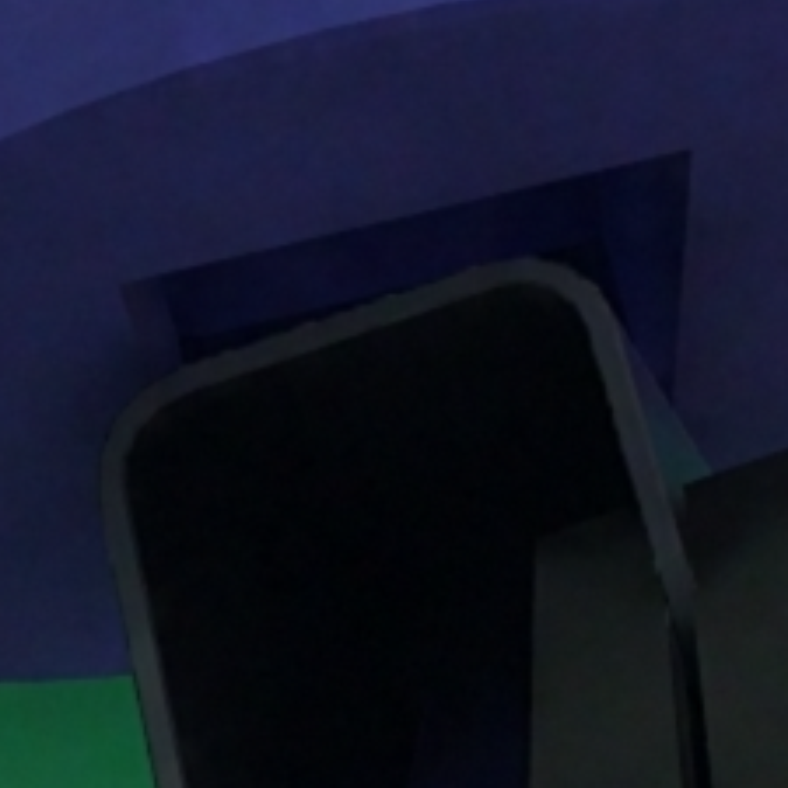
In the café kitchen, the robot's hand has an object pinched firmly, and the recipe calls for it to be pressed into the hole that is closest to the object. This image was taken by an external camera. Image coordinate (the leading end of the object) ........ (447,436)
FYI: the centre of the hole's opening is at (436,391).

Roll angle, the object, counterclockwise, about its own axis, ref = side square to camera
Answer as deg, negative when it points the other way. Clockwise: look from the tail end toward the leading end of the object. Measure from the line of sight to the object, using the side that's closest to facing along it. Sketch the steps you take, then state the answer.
Across its leading end, its midline runs from (257,502) to (635,371)
Square to the camera, that would run from (249,493) to (639,382)
So it's rolled about 10° counterclockwise
Final answer: 10
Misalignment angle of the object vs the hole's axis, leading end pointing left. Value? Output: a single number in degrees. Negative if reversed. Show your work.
Leading end at (447,436)
10 mm back along its center line: (484,578)
If it were straight, that would be at (483,577)
The difference has a component of 1.0 px right
At about 15.92 px/mm, that's 1.0 / 15.92 = 0.1 mm
Its tail end leans asin(0.1 / 10) = 1° that way, so its leading end points left
Final answer: 1
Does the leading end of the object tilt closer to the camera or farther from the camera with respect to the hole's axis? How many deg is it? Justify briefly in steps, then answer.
Leading end at (447,436)
10 mm back along its center line: (484,578)
If it were straight, that would be at (483,577)
The difference has a component of 0.8 px farther from the camera
At about 4.76 px/mm, that's 0.8 / 4.76 = 0.2 mm
Its tail end leans asin(0.2 / 10) = 1° that way, so its leading end points closer to the camera
Final answer: Closer, 1°
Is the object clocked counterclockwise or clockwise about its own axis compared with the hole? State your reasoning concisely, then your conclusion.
Across its leading end, its midline runs from (257,502) to (635,371)
Matched to the hole, that would run from (247,490) to (639,385)
So it's rolled about 12° counterclockwise
Final answer: Counterclockwise
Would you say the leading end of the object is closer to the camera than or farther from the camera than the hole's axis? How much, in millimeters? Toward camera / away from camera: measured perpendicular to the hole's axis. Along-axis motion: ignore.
Farther, 3.2 mm
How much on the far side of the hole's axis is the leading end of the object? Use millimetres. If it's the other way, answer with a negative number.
3.2
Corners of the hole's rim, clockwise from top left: (117,284), (692,148), (668,469), (230,587)
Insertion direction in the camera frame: [-0.32, -0.85, 0.43]
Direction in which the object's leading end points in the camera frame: [-0.32, -0.85, 0.41]
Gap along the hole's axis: 2.0 mm
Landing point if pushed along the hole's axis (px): (440,408)
